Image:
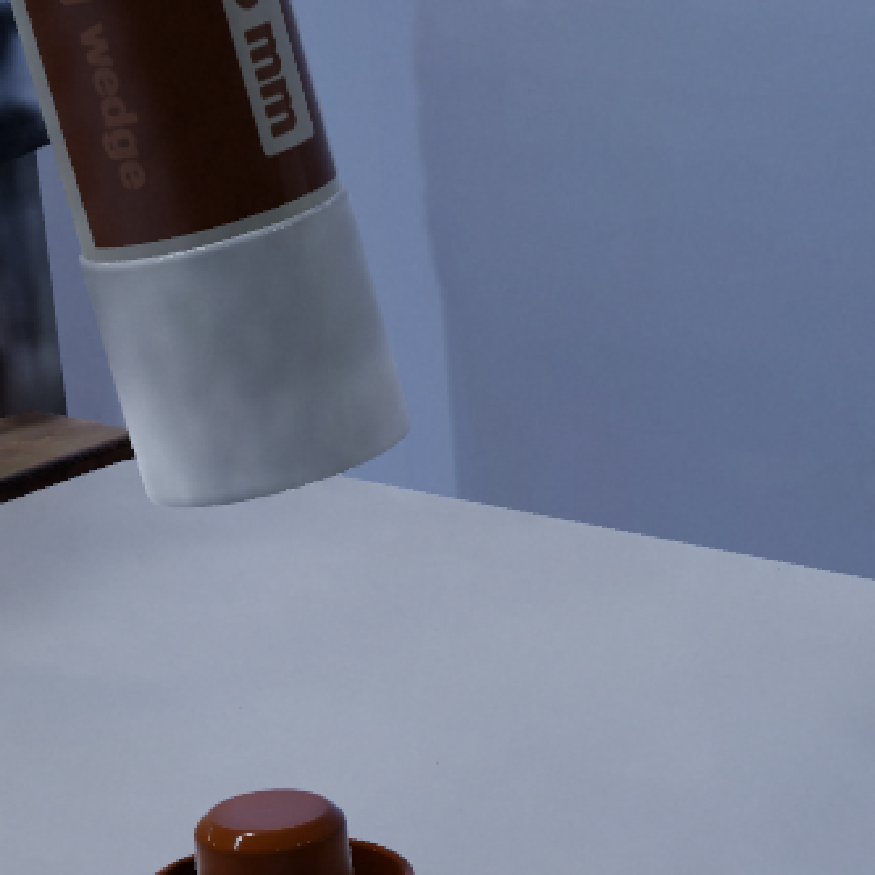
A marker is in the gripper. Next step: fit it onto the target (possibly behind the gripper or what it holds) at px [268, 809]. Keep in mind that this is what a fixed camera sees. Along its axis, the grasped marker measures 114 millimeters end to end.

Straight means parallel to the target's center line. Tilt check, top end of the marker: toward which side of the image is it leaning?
Left

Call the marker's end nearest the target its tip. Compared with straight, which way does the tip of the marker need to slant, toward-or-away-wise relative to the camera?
Away from the camera

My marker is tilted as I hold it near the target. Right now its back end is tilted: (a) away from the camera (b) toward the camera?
a

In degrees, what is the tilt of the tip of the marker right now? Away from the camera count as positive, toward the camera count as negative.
-3°

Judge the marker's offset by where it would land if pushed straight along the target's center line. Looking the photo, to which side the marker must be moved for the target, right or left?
Left

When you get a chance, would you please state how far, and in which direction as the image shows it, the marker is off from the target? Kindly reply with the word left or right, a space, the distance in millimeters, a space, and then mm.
right 2.9 mm

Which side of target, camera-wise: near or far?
Far.
